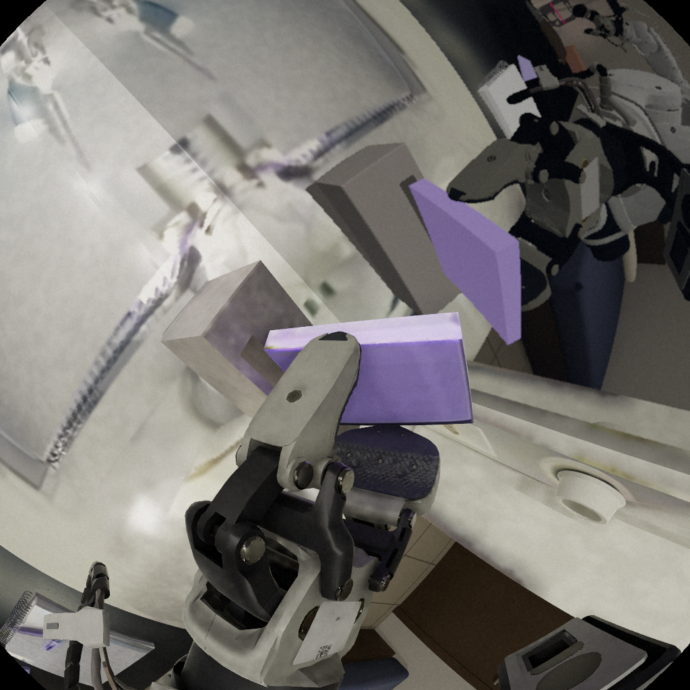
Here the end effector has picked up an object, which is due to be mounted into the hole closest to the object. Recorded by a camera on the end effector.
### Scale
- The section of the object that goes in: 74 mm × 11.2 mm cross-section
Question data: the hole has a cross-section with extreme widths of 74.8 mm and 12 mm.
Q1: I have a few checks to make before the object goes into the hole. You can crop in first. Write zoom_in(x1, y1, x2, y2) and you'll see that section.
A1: zoom_in(170, 200, 500, 530)
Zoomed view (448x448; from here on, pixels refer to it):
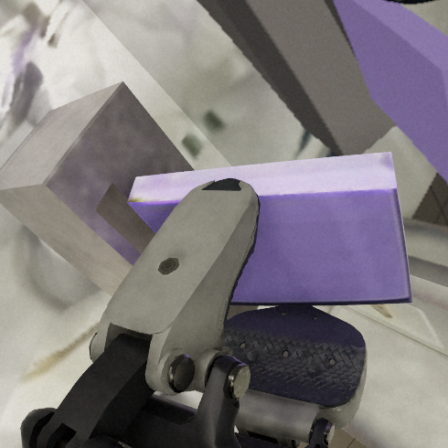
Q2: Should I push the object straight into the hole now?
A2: Not yet. Tilt the object's rear end 5° toward the bottom of the picture and 12° nearer to the camera, pivoting on its leading end. Turn it 3° clockwise, as seen from its rear end. Move the object 3.3 mm toward the bottom of the picture and 0.5 mm nearer to the camera. Then guide it straight in.
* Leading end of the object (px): [185, 251]
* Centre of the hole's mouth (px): [167, 258]
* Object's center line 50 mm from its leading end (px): [317, 246]
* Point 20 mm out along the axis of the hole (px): [206, 262]
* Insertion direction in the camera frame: [-0.79, 0.03, 0.61]
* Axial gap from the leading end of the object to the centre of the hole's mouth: 8.5 mm
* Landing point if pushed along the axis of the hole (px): [169, 249]
